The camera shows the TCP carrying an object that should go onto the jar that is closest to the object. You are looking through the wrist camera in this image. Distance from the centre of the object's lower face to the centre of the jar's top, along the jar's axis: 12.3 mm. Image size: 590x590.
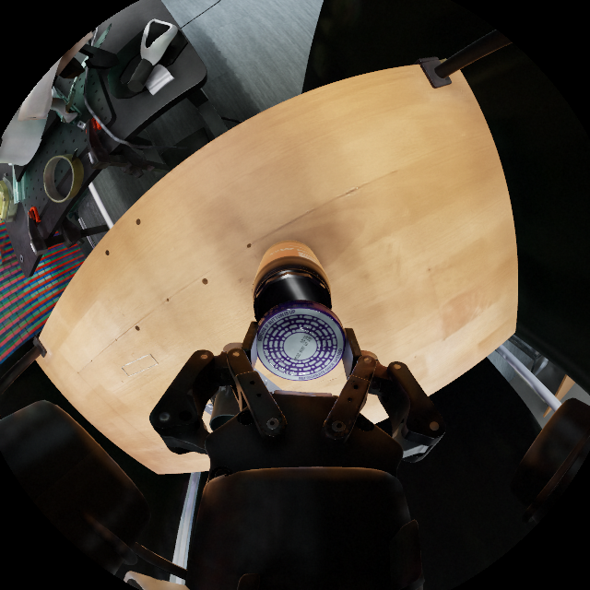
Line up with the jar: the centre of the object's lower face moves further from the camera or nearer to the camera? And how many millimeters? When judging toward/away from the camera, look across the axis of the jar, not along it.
nearer, 19 mm
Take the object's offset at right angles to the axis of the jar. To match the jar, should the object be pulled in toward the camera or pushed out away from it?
Pulled in
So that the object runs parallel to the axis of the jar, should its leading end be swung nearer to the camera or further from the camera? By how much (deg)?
nearer, 1.7 degrees
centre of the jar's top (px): [293, 311]
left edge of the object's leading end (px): [256, 343]
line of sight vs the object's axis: 32.4 degrees
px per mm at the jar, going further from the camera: 1.2
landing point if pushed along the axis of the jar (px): [299, 332]
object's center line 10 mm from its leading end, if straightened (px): [301, 348]
